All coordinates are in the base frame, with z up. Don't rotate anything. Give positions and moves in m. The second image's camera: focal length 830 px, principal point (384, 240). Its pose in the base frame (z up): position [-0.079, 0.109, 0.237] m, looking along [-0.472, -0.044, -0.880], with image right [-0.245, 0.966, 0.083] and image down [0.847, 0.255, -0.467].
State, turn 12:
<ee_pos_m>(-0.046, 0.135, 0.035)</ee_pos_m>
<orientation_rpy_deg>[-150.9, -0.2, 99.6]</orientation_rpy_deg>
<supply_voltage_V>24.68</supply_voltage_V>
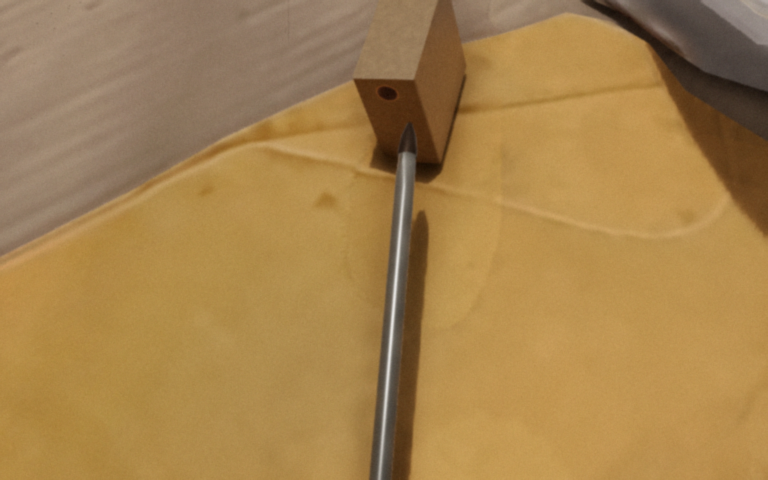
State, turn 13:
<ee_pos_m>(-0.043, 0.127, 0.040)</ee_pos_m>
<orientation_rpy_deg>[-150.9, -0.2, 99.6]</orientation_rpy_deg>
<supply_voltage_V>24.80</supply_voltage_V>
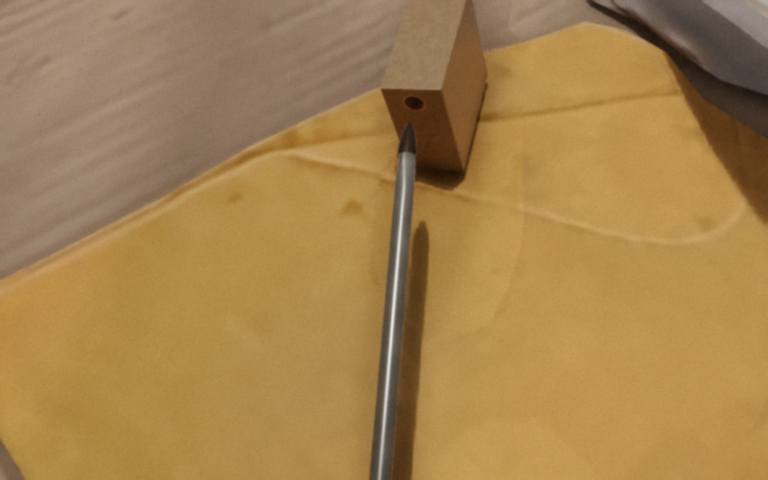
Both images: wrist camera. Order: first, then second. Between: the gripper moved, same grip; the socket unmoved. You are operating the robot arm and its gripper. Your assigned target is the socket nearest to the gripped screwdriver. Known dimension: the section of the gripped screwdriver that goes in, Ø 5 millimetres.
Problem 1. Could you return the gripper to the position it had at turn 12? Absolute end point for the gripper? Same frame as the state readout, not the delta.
(-0.046, 0.135, 0.035)
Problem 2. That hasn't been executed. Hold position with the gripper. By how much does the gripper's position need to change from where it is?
(0.000, 0.000, 0.000)
